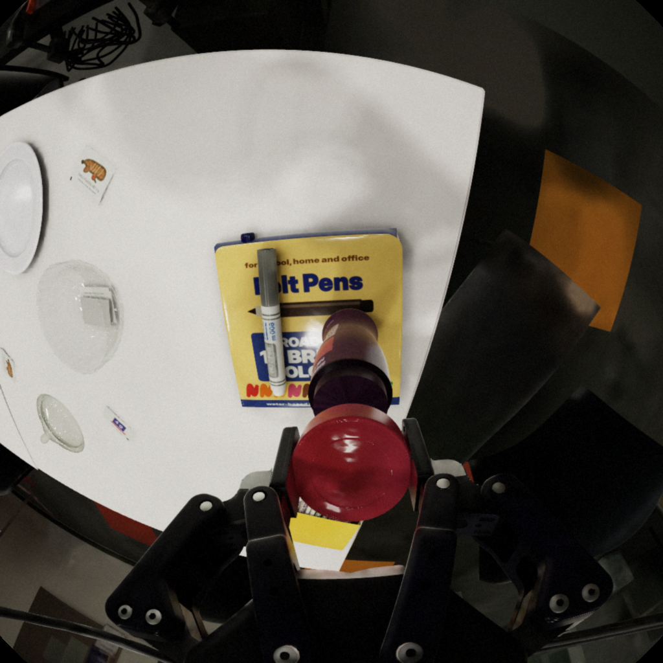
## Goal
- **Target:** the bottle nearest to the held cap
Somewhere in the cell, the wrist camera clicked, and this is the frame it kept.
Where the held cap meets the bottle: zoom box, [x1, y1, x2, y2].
[260, 350, 490, 580]
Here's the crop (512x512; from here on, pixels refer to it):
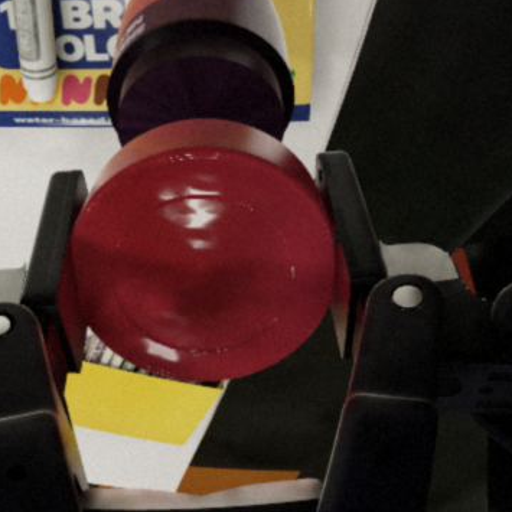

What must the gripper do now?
Swing the held cap's rear end 20.9° away from the camera, pivoting on its leading end. Shift the held cap 0.8 mm left. Then slide it straight on.

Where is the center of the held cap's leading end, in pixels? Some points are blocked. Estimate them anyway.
(204, 232)

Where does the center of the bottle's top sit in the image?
(200, 128)

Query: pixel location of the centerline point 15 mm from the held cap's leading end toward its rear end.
(203, 264)

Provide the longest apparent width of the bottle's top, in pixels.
168 px

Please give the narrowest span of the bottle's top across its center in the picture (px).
136 px

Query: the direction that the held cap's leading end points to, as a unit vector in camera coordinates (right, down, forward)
[0.08, -0.02, 1.00]

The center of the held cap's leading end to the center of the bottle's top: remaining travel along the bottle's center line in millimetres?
36.6 mm

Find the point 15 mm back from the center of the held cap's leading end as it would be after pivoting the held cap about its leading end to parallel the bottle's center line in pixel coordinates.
(204, 286)

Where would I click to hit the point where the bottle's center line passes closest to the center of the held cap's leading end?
(200, 231)

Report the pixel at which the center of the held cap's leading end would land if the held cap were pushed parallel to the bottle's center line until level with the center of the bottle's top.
(203, 129)
